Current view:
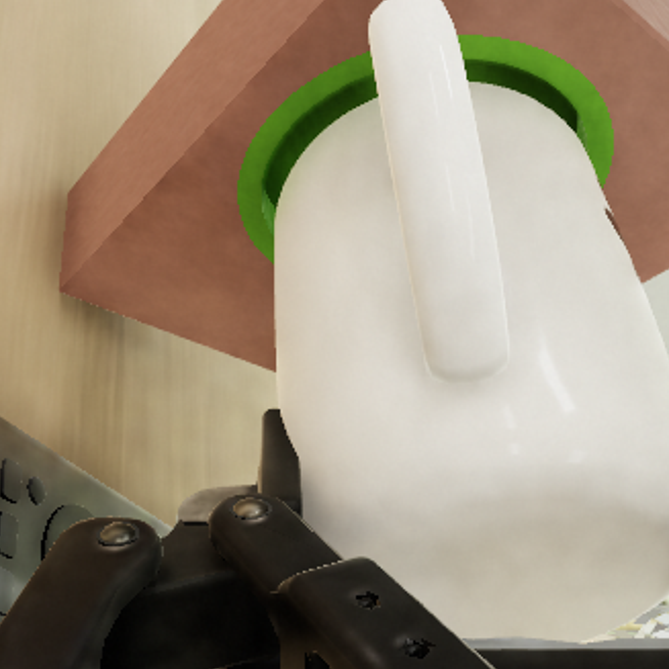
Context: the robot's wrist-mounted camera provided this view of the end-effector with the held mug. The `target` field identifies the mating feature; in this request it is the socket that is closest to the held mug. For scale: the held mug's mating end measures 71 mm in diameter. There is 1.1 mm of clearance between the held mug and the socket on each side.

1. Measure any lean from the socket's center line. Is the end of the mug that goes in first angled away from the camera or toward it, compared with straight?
away

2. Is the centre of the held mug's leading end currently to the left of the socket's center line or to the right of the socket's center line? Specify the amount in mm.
right, 1 mm
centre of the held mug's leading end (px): (430, 221)
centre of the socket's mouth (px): (421, 191)
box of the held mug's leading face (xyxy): [276, 79, 590, 330]
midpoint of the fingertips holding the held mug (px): (458, 438)
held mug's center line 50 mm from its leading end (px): (463, 386)
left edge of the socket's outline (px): (266, 223)
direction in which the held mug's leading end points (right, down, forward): [0.00, -0.75, 0.66]
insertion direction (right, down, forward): [-0.03, -0.86, 0.50]
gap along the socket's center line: 7 mm
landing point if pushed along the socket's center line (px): (426, 199)
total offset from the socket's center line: 3 mm
